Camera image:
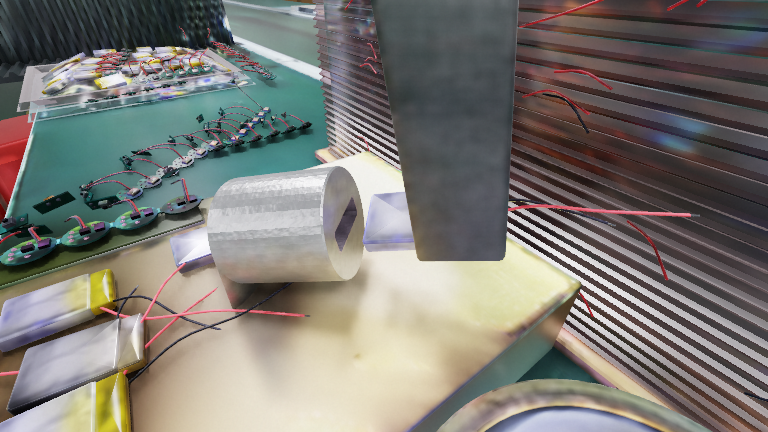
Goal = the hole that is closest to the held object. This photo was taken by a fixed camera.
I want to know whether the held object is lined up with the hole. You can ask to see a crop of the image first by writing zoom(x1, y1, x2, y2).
zoom(260, 0, 670, 410)
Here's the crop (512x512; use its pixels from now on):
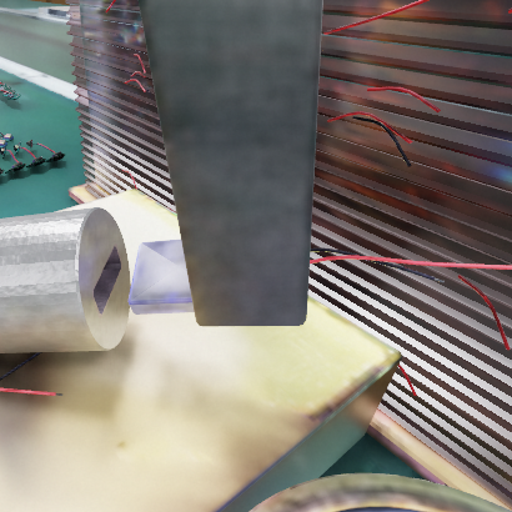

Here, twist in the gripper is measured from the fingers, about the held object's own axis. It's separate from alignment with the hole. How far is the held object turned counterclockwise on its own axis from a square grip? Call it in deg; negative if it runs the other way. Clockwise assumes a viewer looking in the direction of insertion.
15

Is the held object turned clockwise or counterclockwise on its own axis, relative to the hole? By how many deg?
16° counterclockwise

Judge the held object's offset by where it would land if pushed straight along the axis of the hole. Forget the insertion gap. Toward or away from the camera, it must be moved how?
Away from the camera
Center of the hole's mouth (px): (108, 278)
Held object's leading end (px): (135, 276)
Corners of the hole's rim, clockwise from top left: (115, 244), (121, 266), (100, 316), (92, 292)
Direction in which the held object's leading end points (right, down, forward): [-0.96, 0.06, 0.26]
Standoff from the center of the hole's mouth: 8 mm
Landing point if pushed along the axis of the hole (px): (104, 279)
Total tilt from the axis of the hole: 1°
